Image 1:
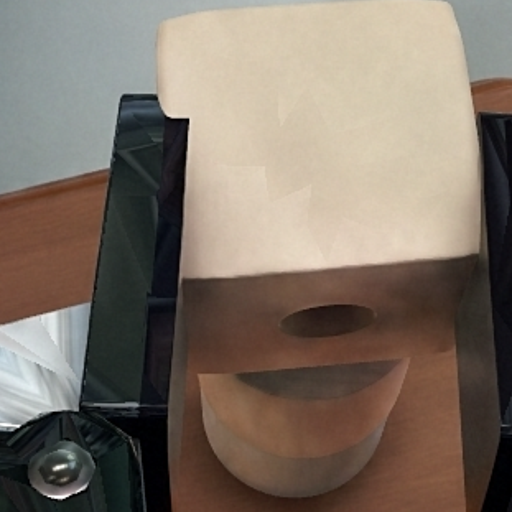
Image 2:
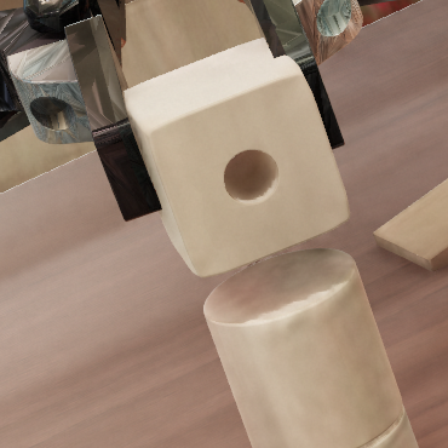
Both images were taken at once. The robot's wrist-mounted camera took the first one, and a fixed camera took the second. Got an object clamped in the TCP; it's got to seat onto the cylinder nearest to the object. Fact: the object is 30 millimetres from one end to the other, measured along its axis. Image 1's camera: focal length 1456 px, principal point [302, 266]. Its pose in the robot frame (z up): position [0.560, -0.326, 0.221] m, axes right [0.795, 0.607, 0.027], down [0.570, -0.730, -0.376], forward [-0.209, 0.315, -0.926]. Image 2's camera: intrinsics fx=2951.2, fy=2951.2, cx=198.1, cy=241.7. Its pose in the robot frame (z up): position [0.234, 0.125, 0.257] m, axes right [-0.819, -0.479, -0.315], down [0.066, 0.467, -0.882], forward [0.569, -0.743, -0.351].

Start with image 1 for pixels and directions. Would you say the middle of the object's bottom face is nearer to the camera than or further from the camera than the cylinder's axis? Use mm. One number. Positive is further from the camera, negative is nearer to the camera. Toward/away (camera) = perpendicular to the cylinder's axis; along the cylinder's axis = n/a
-0.3
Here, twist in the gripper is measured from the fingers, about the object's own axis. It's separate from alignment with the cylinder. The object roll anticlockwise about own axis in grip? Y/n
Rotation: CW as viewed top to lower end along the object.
Yes
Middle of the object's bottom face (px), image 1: [309, 249]
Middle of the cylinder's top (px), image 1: [307, 282]
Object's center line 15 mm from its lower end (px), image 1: [314, 195]
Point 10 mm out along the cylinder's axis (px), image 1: [310, 250]
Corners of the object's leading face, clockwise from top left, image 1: [168, 148], [424, 129], [456, 356], [185, 378]
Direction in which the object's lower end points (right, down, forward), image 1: [-0.03, 0.36, 0.93]
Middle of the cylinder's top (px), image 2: [278, 284]
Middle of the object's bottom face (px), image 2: [260, 231]
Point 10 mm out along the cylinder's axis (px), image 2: [261, 235]
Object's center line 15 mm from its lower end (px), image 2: [234, 156]
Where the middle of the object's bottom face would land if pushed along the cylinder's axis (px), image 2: [278, 284]
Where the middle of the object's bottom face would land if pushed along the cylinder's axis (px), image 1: [306, 284]
